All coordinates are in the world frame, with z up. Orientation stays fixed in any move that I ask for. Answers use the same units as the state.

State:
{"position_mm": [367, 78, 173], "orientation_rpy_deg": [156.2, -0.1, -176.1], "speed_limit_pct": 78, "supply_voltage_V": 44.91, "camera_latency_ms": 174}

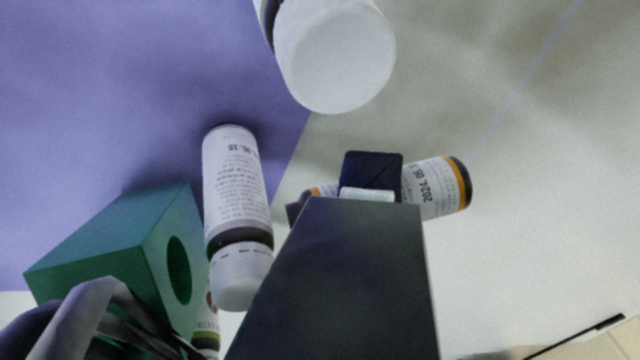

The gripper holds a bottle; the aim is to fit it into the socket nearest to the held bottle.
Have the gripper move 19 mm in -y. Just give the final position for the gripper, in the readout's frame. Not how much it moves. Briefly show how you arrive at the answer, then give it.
Now at [367, 78, 173]
Move by [0, -19, 0]
x: 367 + 0 = 367
y: 78 - 19 = 59
z: 173 + 0 = 173
Answer: [367, 59, 173]

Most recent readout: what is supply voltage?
44.91 V
